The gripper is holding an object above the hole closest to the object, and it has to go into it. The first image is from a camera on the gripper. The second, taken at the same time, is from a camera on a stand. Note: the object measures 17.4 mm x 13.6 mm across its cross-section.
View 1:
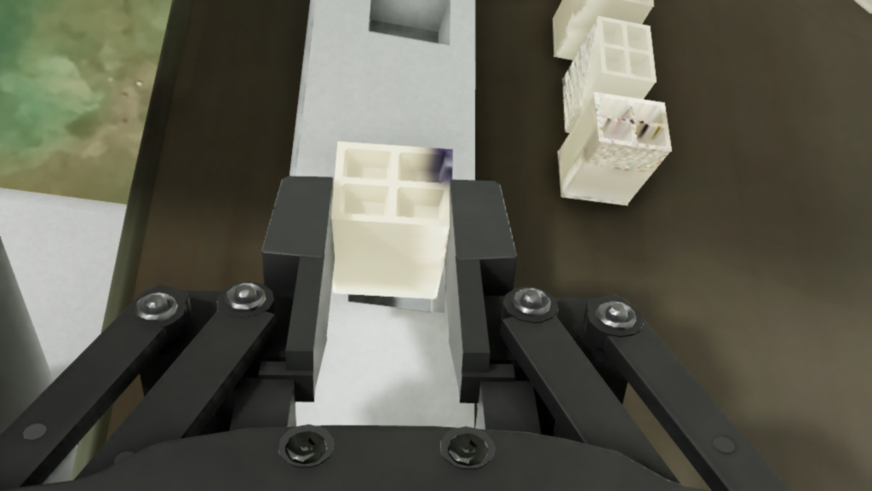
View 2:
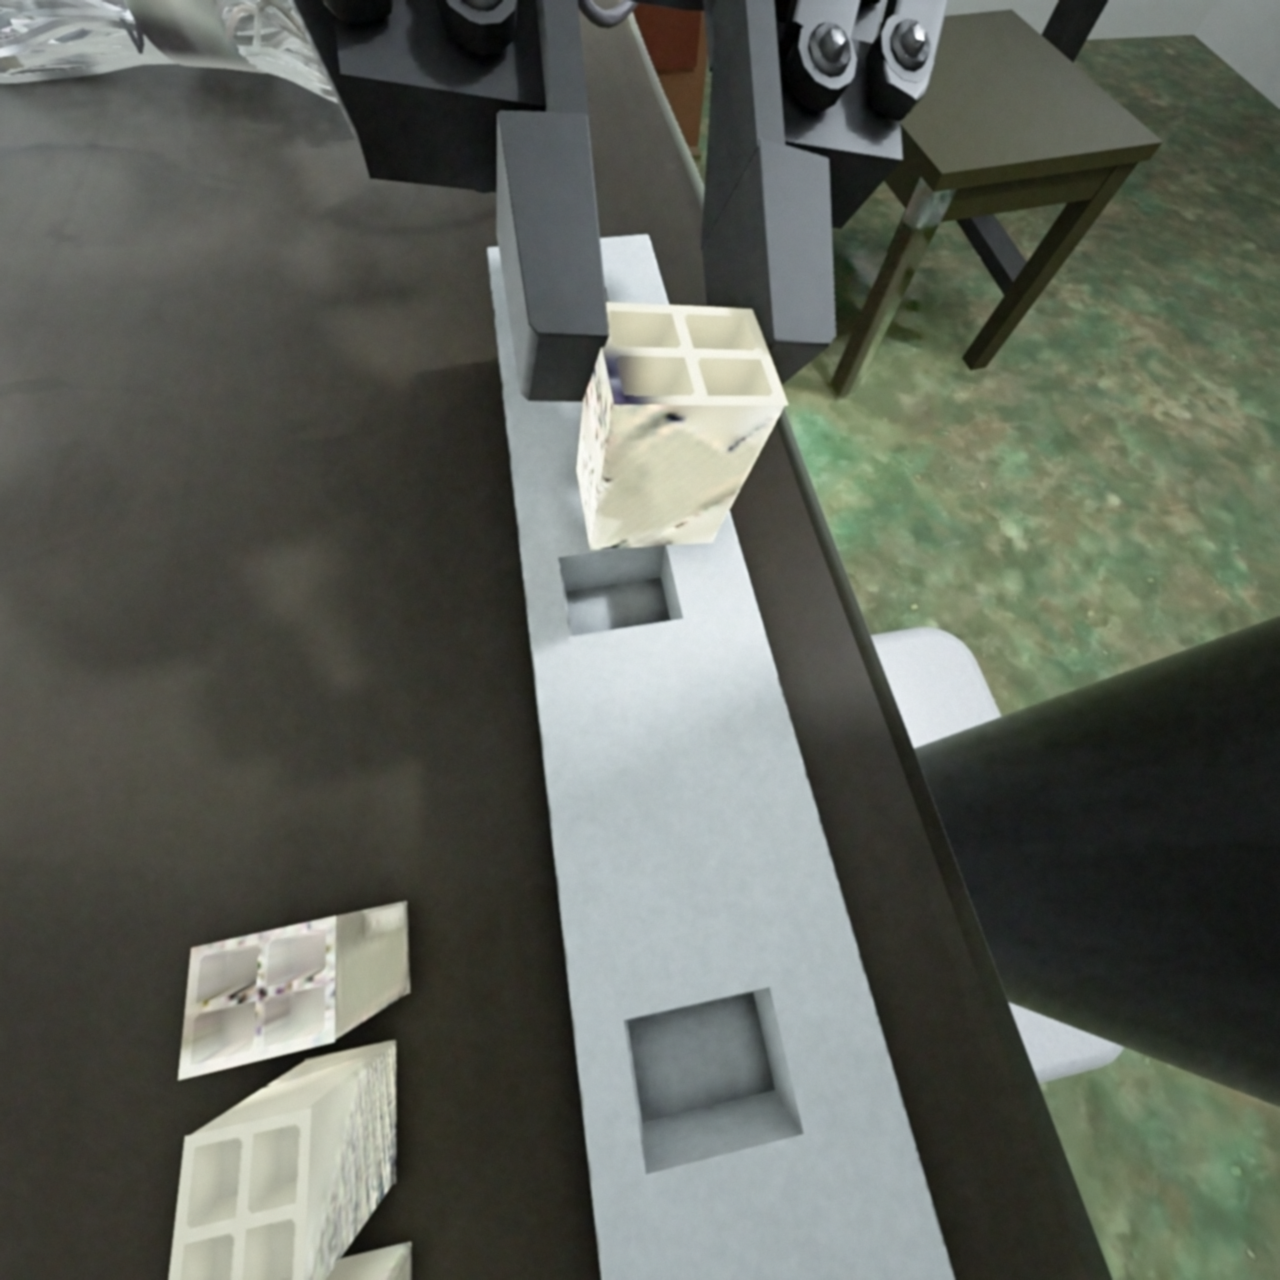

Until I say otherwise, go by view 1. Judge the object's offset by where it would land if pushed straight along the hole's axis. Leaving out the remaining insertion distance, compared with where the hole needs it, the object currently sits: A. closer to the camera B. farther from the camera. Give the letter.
A
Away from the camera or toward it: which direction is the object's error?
Toward the camera.
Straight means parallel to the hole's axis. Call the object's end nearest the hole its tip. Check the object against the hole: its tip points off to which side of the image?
Right
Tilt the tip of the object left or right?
Left
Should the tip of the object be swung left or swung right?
It should be swung left.
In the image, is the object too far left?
Yes
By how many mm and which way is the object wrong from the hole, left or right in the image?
2.8 mm left
